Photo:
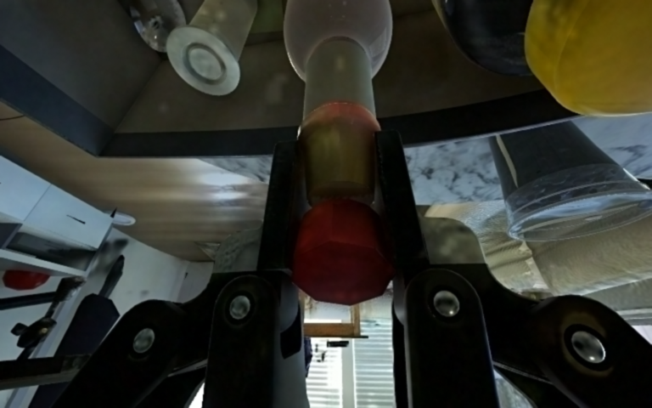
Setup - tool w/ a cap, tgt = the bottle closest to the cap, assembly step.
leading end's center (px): (341, 233)
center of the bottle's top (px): (340, 200)
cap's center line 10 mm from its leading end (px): (341, 261)
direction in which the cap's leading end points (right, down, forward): [0.05, -0.59, 0.80]
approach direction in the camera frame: [0.02, -0.87, 0.49]
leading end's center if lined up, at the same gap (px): (340, 223)
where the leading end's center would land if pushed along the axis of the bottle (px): (340, 212)
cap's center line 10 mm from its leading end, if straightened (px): (342, 269)

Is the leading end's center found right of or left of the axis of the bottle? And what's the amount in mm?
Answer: right, 0.1 mm

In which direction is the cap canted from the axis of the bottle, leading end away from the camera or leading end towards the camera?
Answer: away

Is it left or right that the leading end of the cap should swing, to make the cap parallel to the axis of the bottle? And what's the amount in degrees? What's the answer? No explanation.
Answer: left, 1°

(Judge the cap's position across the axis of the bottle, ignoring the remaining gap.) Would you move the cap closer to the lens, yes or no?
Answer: Yes

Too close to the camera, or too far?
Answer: Too far.
